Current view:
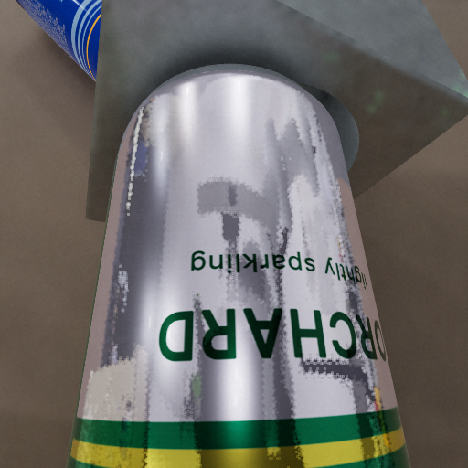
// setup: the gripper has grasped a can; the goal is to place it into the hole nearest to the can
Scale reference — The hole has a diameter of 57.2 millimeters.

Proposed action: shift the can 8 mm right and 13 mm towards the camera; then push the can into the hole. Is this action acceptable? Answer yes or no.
No. That move goes the wrong way. Tilt the can's tail end 3° towards the camera, pivoting on its leading end. Move the can 8 mm right and 13 mm away from the camera. Then push it straight in.
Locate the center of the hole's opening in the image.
[259, 165]
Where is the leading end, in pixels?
[229, 144]
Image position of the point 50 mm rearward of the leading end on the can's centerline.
[234, 347]
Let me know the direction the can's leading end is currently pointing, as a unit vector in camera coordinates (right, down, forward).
[-0.03, -0.91, 0.42]
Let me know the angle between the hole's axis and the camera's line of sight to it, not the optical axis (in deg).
50°
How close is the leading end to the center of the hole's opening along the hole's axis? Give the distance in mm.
4 mm
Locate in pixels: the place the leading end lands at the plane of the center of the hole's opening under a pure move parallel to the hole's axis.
[229, 134]
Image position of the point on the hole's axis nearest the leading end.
[260, 174]
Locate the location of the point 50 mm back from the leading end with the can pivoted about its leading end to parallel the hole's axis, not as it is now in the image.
[235, 345]
